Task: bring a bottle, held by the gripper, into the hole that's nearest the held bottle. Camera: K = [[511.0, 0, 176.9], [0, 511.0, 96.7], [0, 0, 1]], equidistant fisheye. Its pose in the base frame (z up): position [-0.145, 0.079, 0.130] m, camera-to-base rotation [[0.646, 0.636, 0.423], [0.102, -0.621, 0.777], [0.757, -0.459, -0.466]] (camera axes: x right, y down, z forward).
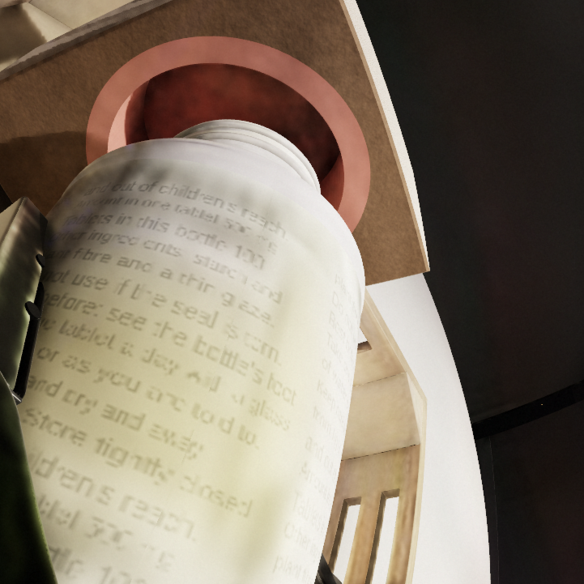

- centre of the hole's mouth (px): [220, 178]
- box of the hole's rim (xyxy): [107, 63, 344, 267]
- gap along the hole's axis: 8 mm
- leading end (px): [238, 189]

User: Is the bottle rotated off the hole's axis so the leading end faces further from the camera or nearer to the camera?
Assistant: nearer

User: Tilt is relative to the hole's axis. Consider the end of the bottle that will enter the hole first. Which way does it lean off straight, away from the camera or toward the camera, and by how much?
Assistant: Toward the camera, 3°

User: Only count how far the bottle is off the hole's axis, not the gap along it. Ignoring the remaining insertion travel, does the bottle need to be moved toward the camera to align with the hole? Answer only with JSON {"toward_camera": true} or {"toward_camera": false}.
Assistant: {"toward_camera": false}

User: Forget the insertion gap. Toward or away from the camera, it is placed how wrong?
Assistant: Too much toward the camera

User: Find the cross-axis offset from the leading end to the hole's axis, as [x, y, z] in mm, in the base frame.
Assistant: [-0.7, 0.2, -6.5]
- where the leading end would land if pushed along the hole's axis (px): [245, 169]

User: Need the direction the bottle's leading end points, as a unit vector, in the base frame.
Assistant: [0.28, 0.96, 0.06]

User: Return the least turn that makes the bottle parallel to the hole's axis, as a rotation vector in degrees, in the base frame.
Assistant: [-4, 1, -1]
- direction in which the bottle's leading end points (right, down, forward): [0.33, -0.45, 0.83]

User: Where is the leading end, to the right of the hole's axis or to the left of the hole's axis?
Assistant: right

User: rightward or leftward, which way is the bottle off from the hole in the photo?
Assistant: rightward
